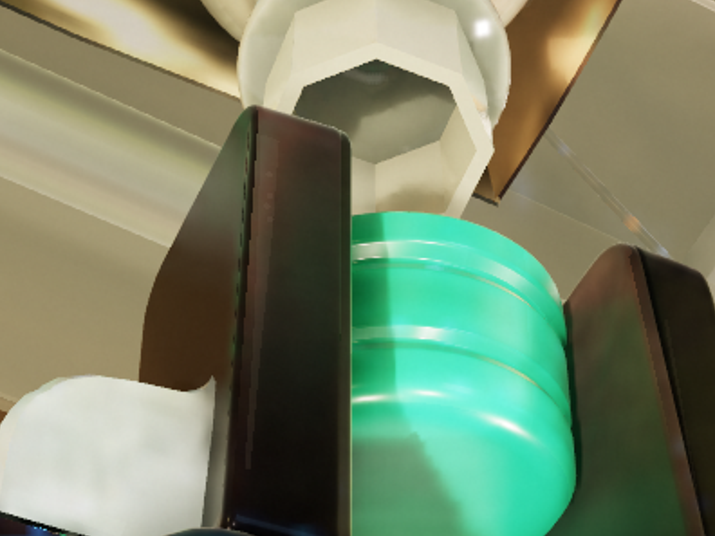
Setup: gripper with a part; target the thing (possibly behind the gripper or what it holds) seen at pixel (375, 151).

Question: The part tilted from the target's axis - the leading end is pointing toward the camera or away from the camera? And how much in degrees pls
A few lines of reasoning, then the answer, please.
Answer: If it were straight, the part would be seen about 34° from end-on
It's seen about 51° from end-on
Its rear end leans 51 - 34 = 17° away from the camera, so its leading end points toward the camera
Final answer: 17° toward
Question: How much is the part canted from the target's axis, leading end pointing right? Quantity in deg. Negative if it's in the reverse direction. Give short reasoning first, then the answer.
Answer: Leading end at x=396, y=316
10 mm back along its center line: x=395, y=423
If it were straight, that would be at x=400, y=394
The difference has a component of 6.5 px left
At about 13.88 px/mm, that's 6.5 / 13.88 = 0.5 mm
Its rear end leans asin(0.5 / 10) = 3° that way, so its leading end points right
Final answer: +3
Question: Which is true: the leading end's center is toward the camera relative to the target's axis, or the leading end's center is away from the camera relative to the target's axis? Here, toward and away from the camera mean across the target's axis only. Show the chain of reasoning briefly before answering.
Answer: Leading end at x=396, y=316, target at x=375, y=151
Gap along the axis ≈ 22.0 mm
Pushed straight on, it lands at x=390, y=177
Its miss has a component of 27.4 px away from the camera
Scale that way ≈ 10.07 px/mm
Offset = 27.4 / 10.07 = 2.7 mm
Final answer: Away
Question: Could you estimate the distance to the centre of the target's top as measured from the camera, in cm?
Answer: 14.3 cm
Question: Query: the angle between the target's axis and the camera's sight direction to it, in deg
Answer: 28
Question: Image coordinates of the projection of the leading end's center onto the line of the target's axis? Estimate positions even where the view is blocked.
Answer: x=379, y=287
